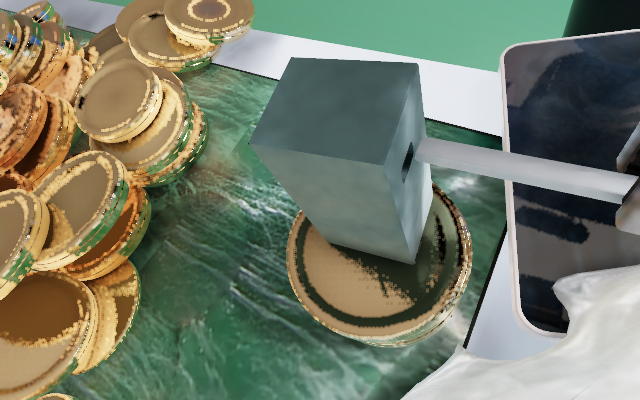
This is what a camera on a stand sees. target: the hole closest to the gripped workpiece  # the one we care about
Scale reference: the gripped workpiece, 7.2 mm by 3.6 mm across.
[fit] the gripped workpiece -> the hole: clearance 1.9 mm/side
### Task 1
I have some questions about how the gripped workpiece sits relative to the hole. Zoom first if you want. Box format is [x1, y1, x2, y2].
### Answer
[370, 50, 550, 230]
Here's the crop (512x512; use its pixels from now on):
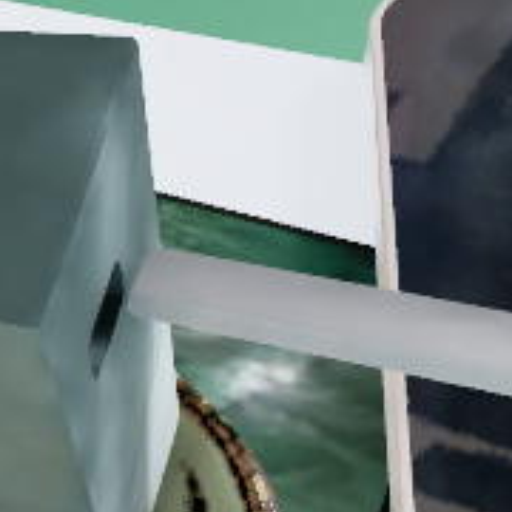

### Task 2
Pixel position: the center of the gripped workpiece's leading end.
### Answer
x=136, y=279

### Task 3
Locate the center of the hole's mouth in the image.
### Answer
x=106, y=320

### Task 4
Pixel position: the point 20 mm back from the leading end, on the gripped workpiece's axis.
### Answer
x=356, y=323

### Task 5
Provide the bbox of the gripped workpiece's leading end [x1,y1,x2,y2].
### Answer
[125, 244, 147, 314]

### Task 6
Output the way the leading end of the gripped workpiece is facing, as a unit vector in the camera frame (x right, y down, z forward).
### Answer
[-0.90, -0.25, 0.37]

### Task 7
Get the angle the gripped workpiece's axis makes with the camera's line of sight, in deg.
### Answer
81

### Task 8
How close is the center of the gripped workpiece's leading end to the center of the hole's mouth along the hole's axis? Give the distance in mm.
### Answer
2 mm

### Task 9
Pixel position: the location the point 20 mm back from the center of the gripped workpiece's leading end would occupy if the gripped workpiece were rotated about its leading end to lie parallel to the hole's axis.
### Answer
x=359, y=310

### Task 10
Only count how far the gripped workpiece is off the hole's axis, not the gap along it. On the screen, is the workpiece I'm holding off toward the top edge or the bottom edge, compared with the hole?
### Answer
top

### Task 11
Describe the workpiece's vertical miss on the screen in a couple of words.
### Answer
Too far up

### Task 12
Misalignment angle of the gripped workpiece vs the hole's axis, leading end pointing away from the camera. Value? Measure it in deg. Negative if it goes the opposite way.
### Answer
-3

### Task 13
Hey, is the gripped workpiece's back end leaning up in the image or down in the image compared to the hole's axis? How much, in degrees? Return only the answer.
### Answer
3° down
